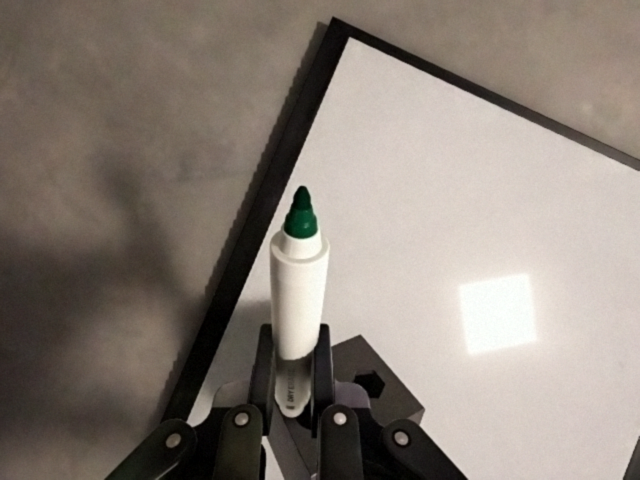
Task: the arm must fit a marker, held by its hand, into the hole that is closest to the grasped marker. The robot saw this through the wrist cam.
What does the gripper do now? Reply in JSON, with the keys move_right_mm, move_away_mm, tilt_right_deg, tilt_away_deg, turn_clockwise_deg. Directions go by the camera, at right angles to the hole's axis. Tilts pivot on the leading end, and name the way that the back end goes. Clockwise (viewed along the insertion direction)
{"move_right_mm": 11.8, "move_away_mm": 0.2, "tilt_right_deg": -1, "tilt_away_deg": 10, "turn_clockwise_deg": 0}
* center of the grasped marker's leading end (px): [292, 405]
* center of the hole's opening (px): [313, 409]
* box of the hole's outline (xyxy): [293, 391, 334, 430]
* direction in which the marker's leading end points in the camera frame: [-0.07, 0.75, 0.65]
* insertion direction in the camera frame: [-0.06, 0.86, 0.51]
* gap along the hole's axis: 3.7 mm
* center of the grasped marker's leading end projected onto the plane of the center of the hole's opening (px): [292, 409]
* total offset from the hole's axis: 11.8 mm
